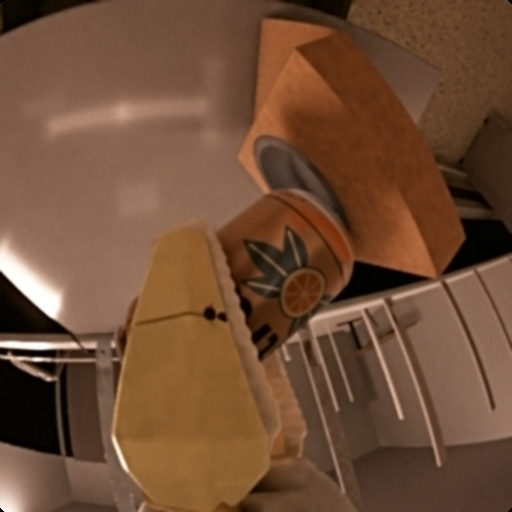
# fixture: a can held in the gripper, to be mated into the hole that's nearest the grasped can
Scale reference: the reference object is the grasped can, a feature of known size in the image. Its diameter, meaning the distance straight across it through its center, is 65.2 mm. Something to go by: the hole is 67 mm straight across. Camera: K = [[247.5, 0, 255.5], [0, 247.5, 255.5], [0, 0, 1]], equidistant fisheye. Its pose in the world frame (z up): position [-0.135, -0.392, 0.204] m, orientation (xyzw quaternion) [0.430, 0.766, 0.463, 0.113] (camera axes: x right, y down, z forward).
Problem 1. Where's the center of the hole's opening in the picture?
(297, 195)

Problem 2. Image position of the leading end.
(318, 228)

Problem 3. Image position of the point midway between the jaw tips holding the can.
(230, 282)

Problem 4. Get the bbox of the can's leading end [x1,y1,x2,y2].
[285, 187, 355, 266]

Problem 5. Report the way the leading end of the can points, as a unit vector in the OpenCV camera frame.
[0.76, -0.63, 0.17]

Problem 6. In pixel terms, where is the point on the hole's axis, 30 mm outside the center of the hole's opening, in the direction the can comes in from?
(257, 226)

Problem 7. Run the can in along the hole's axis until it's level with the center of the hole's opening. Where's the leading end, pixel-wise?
(324, 223)

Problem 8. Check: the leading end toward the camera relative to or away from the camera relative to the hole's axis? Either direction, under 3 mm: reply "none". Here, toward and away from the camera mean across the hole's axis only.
toward

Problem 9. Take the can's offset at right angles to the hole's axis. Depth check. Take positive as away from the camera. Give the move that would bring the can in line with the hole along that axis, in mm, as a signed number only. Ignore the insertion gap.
+5.4

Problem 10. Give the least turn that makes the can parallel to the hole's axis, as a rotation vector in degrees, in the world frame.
[0, 3, 4]

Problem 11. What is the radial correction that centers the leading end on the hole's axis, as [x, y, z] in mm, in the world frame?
[2.3, -11.3, -19.8]

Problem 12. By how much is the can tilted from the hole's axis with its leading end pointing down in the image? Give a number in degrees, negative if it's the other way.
0

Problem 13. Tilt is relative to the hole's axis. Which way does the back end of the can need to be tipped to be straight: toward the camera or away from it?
The back end needs to be tipped away from the camera.

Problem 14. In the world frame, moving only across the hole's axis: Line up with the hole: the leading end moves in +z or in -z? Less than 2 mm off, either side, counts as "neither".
-z

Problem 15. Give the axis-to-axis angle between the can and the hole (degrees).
5°
